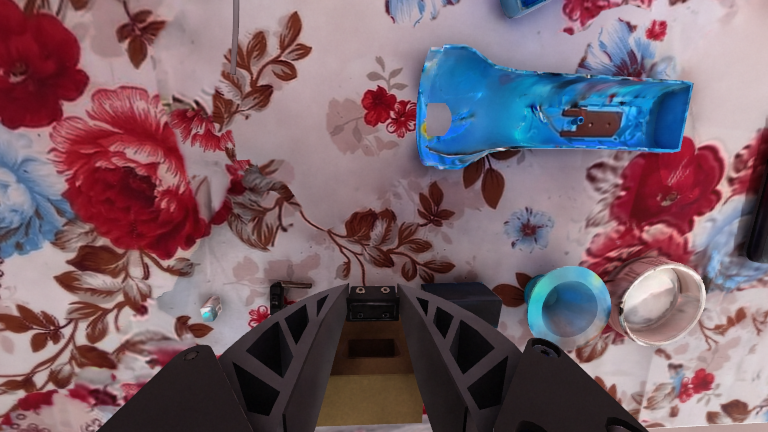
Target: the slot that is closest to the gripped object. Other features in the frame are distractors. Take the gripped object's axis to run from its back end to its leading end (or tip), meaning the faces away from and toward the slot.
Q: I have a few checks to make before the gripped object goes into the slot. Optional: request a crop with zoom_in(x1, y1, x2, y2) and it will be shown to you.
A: zoom_in(310, 270, 420, 380)
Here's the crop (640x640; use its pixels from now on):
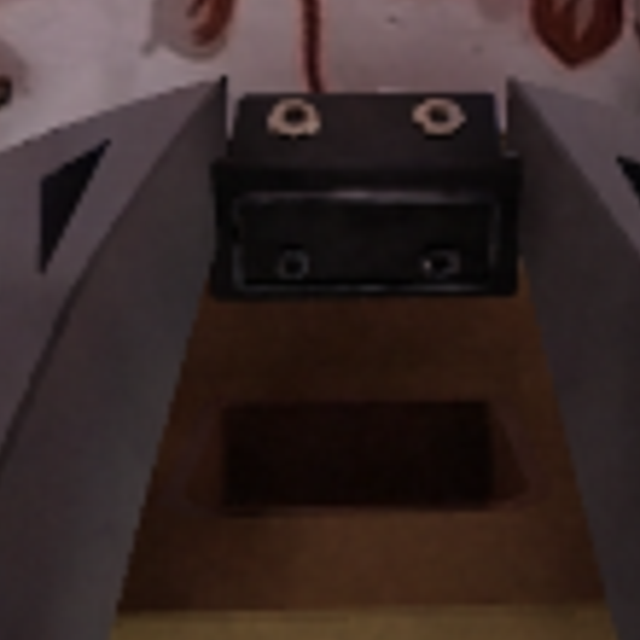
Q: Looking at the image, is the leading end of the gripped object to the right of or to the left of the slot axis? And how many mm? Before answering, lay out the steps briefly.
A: Leading end at [365, 255], slot at [357, 451]
Gap along the axis ≈ 10.1 mm
Pushed straight in, it lands at [364, 359]
Its miss has a component of 6.8 px right
Scale that way ≈ 11.86 px/mm
Offset = 6.8 / 11.86 = 0.6 mm
Final answer: 0.6 mm right
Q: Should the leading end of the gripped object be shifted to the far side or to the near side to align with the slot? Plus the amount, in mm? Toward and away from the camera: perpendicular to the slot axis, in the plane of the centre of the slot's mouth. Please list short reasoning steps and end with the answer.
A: Leading end at [365, 255], slot at [357, 451]
Gap along the axis ≈ 10.1 mm
Pushed straight in, it lands at [364, 359]
Its miss has a component of 92.6 px to the far side
Scale that way ≈ 8.19 px/mm
Offset = 92.6 / 8.19 = 11.3 mm
Final answer: 11.3 mm to the near side
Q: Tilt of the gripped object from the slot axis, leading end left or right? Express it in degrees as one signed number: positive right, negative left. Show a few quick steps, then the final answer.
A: Leading end at [365, 255]
10 mm back along its center line: [366, 171]
If it were straight, that would be at [366, 149]
The difference has a component of 0.0 px right
At about 11.8 px/mm, that's 0.0 / 11.8 = 0.0 mm
Its back end leans asin(0.0 / 10) = 0° that way
Final answer: 0
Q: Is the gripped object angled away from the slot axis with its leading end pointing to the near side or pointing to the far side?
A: Far side
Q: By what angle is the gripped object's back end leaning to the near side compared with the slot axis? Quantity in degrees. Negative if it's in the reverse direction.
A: 16
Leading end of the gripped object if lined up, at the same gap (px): [357, 339]
